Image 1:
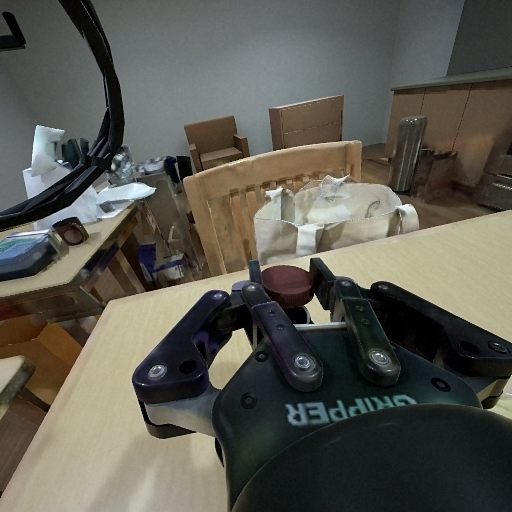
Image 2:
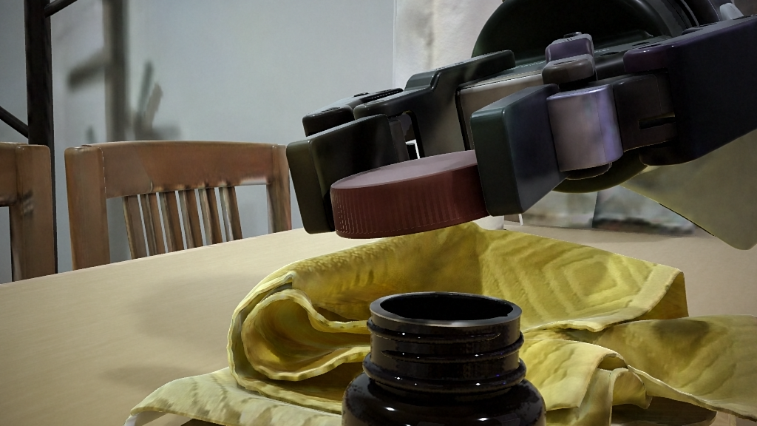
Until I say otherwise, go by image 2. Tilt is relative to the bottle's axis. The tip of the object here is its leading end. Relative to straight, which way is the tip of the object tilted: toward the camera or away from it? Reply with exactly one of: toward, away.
away
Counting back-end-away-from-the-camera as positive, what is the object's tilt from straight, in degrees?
-4 degrees
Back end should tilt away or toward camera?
away
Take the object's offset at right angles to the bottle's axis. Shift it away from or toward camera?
Away
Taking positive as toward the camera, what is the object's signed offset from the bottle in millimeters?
+4.7 mm
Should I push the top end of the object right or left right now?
Right
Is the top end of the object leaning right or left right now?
Left
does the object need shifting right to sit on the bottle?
yes
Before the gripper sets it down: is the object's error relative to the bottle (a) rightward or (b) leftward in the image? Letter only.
b
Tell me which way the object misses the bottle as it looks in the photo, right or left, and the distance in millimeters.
Left, 4.4 millimeters
